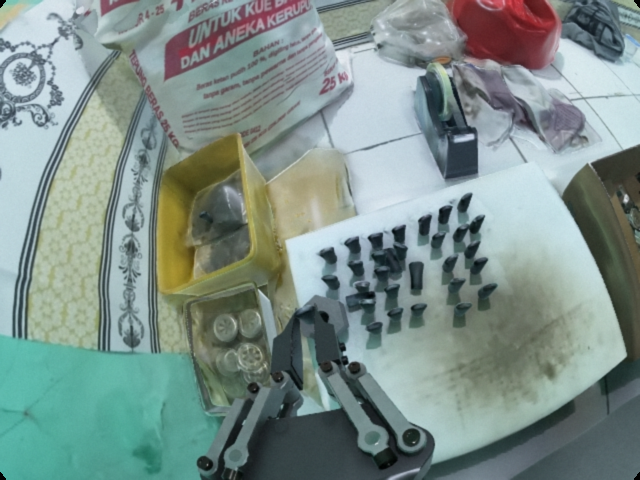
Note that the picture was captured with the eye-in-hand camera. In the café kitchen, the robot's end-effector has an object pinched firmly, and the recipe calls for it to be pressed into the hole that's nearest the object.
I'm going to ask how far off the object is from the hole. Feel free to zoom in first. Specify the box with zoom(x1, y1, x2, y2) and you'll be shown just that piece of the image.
zoom(260, 260, 360, 360)
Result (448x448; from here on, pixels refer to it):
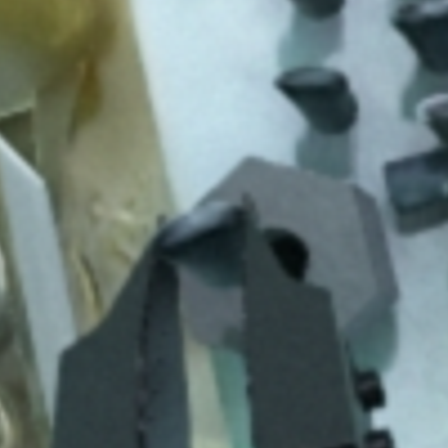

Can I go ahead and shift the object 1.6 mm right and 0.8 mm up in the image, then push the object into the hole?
Not yet. Tilt the object's back end 4.7° left and 5.8° down in the image, pivoting on its leading end. Then make that move, and push it straight in.

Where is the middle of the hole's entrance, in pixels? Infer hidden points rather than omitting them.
(271, 262)

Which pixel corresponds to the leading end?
(226, 257)

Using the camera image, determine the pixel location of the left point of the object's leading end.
(191, 257)

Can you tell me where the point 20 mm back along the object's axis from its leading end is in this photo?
(198, 232)

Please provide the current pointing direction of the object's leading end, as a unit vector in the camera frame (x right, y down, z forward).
[0.16, 0.44, 0.88]

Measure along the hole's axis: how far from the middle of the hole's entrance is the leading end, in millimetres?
Unclear when looking along the axis: roughly 11 to 34 mm. A look from the side would settle it.

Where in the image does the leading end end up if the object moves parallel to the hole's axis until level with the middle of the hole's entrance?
(262, 267)
